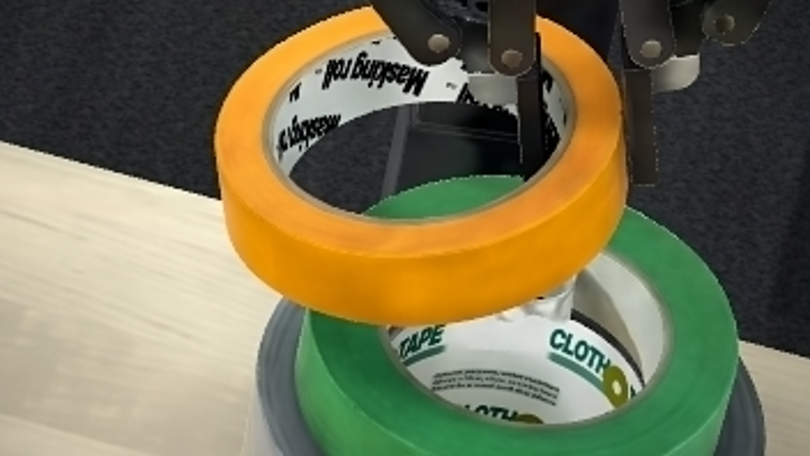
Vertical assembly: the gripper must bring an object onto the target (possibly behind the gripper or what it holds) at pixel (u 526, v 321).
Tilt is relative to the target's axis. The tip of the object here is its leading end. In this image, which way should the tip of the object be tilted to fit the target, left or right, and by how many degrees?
Left, 13.1 degrees
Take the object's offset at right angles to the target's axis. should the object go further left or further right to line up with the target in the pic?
further right
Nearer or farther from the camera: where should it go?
nearer
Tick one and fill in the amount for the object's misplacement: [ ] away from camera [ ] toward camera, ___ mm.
Away from camera, 4 mm
